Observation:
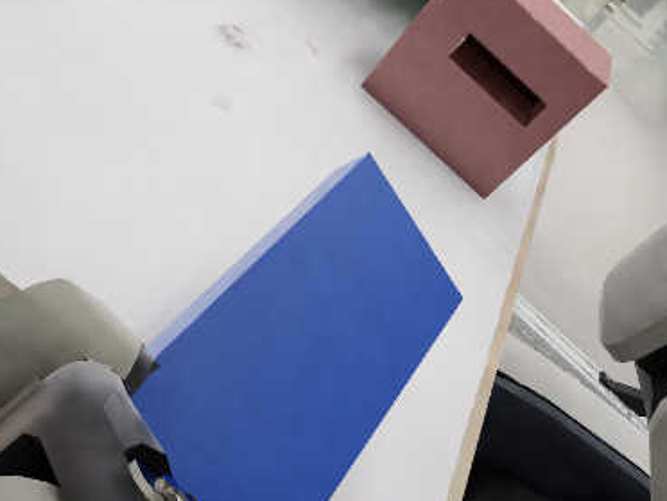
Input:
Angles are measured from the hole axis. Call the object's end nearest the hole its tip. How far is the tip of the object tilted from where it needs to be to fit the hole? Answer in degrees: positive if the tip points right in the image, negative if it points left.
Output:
+10°

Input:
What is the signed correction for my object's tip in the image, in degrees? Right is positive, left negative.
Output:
-10°

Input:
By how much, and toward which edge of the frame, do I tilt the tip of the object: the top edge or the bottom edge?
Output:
9° toward the bottom edge

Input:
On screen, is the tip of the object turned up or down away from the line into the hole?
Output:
up

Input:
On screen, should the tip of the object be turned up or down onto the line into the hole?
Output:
down

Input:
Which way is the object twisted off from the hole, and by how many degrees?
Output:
Clockwise, 17°

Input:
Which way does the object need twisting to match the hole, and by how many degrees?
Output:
Counterclockwise, 17°
